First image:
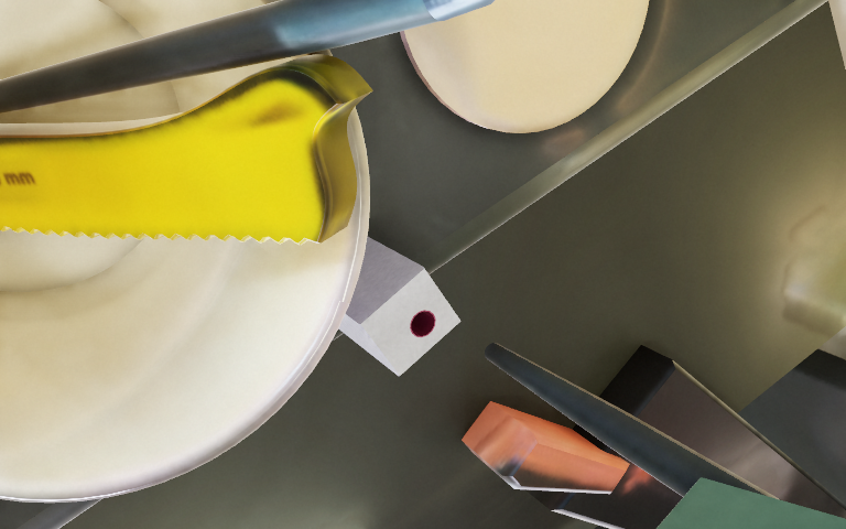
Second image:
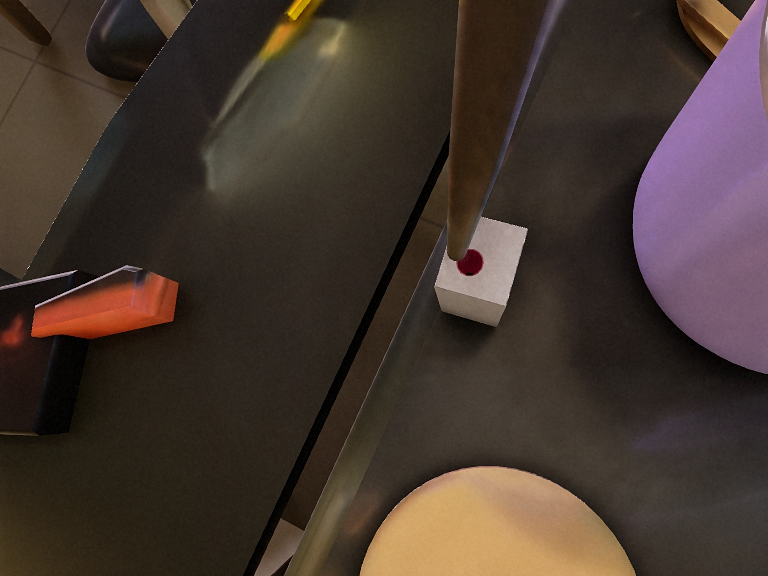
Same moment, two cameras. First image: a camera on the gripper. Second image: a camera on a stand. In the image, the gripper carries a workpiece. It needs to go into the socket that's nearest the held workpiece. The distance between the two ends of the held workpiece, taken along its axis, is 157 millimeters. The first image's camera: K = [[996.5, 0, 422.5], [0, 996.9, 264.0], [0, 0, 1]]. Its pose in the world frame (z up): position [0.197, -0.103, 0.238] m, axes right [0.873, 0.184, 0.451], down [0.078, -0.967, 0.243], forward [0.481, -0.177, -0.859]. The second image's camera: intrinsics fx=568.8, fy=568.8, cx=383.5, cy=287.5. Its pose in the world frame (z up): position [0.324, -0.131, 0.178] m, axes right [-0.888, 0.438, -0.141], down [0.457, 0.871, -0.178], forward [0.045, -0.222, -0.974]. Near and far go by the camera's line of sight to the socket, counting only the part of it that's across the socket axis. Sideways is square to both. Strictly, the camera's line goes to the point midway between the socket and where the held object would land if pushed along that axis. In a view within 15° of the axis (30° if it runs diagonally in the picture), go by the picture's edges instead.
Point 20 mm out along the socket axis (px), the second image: (470, 241)
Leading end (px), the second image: (456, 252)
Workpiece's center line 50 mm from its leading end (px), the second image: (478, 145)
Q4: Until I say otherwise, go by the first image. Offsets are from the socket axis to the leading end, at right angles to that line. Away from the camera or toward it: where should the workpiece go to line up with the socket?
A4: Toward it
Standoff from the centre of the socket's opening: 23.6 mm
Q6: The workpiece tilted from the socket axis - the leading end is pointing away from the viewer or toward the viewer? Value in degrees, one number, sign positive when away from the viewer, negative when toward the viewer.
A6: 4
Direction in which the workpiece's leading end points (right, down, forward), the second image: [0.08, 0.18, 0.98]
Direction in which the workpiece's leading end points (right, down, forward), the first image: [-0.40, -0.21, 0.89]
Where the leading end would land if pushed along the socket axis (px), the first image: (439, 318)
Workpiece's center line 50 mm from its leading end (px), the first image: (628, 436)
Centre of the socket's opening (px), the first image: (422, 323)
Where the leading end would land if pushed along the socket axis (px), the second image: (458, 275)
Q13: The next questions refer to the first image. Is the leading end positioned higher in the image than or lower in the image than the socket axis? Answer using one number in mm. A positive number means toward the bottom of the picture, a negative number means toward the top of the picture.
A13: -3.1
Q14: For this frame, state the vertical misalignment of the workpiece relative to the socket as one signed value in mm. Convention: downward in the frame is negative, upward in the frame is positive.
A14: +3.1 mm
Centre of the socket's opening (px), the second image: (469, 262)
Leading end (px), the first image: (490, 350)
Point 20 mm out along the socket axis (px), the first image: (465, 351)
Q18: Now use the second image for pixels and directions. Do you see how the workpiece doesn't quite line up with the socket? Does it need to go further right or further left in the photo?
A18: It needs to go further right.
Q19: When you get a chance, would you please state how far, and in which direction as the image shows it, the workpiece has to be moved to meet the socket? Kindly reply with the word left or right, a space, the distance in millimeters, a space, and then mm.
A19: right 2.9 mm
